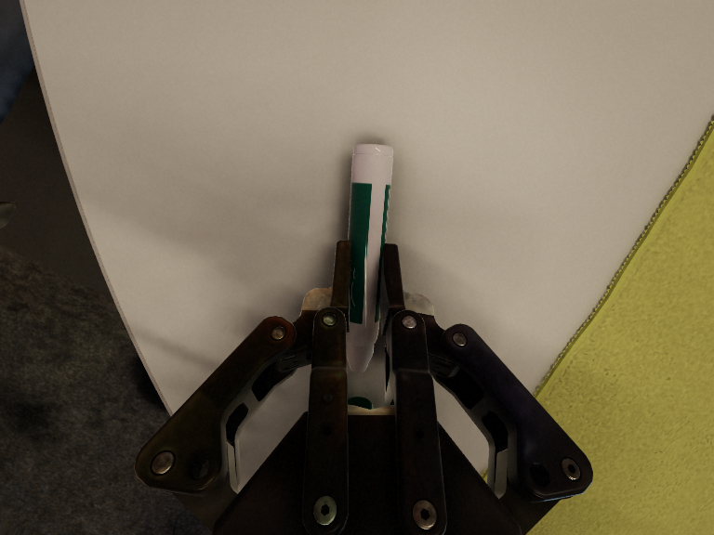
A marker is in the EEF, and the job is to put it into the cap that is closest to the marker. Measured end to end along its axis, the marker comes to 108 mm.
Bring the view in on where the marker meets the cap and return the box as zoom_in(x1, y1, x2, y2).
zoom_in(240, 300, 400, 460)
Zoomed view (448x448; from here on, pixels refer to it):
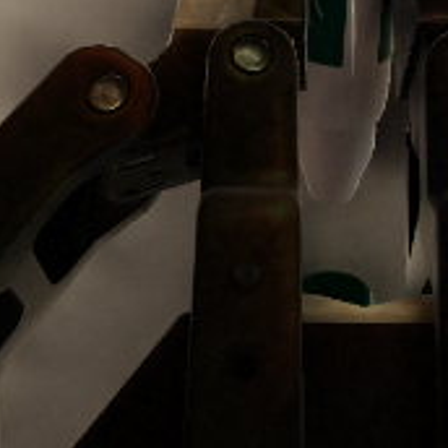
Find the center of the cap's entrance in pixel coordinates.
(330, 295)
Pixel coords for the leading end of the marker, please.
(330, 192)
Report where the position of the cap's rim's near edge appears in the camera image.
(330, 320)
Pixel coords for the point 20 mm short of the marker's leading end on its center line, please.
(337, 92)
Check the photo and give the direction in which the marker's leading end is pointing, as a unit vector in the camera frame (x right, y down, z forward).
[-0.06, 0.97, 0.24]
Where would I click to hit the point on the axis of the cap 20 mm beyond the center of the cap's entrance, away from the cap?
(330, 200)
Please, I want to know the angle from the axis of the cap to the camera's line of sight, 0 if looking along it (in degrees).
55
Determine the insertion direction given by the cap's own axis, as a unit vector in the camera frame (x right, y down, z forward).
[0.00, 0.97, 0.22]
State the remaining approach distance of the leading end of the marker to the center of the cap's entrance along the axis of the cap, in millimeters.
22.5 mm
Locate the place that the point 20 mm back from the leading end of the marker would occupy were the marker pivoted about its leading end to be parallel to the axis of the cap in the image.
(331, 91)
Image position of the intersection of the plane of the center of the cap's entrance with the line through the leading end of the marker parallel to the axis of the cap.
(330, 301)
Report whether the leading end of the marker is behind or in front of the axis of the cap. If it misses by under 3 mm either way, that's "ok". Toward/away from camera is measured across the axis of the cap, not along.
ok
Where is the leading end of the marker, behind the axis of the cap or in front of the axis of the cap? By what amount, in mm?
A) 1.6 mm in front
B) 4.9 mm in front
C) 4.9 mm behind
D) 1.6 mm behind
A
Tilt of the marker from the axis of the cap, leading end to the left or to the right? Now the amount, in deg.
3° left
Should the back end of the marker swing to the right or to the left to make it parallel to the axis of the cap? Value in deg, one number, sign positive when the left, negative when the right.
3
